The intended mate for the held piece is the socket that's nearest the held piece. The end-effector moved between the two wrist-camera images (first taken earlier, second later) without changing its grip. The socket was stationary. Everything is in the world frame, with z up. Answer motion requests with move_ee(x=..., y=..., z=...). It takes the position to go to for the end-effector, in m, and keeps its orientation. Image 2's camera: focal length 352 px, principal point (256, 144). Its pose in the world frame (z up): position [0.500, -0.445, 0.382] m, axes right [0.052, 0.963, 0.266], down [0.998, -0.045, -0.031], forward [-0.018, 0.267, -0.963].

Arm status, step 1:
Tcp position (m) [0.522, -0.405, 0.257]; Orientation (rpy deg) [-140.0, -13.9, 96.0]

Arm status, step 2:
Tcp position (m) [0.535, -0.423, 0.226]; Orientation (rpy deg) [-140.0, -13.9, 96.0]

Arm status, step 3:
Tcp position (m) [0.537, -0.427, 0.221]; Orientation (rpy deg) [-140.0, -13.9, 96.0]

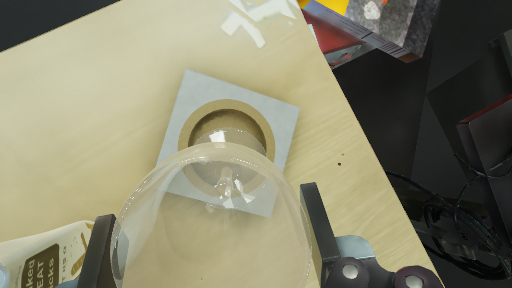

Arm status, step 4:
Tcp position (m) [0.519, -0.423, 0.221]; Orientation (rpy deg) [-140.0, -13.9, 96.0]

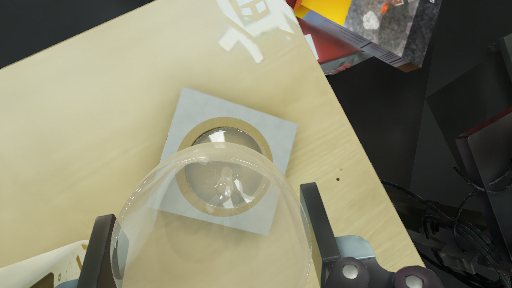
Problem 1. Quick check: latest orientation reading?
[-140.0, -13.9, 96.0]

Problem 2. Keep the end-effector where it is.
move_ee(x=0.519, y=-0.423, z=0.221)
